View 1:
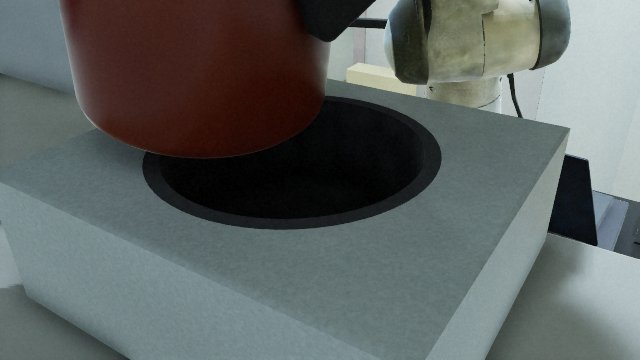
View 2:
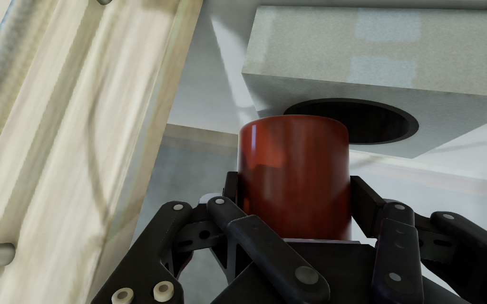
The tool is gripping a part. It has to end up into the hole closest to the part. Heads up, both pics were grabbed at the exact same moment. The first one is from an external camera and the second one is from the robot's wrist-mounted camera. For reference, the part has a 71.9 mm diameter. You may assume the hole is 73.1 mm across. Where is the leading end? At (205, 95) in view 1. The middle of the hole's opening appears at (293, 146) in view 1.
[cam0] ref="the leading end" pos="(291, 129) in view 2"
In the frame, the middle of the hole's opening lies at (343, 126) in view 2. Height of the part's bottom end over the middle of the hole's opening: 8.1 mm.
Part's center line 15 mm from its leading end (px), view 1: (204, 49)
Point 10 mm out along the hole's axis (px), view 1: (291, 113)
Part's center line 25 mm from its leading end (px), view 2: (291, 165)
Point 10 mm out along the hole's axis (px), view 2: (341, 140)
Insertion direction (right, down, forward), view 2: [0.22, -0.96, 0.19]
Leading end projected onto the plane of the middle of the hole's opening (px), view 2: (293, 118)
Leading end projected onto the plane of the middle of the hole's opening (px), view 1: (208, 119)
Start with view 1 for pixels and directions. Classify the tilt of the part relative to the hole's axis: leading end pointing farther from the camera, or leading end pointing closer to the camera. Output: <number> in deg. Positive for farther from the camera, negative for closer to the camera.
9.4
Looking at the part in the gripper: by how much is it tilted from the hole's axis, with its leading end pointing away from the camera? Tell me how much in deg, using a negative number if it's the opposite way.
9.4
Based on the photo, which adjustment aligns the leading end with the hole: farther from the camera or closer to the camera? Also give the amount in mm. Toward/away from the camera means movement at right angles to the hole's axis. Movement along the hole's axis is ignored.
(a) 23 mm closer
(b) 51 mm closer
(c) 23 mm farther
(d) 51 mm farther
a
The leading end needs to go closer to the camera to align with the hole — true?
Yes
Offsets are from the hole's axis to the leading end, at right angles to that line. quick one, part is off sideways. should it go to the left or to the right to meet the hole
to the right
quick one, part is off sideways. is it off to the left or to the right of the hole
to the left
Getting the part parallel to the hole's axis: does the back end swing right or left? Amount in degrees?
5.1 deg left
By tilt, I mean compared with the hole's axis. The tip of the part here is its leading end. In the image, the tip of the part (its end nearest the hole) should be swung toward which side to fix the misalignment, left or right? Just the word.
right
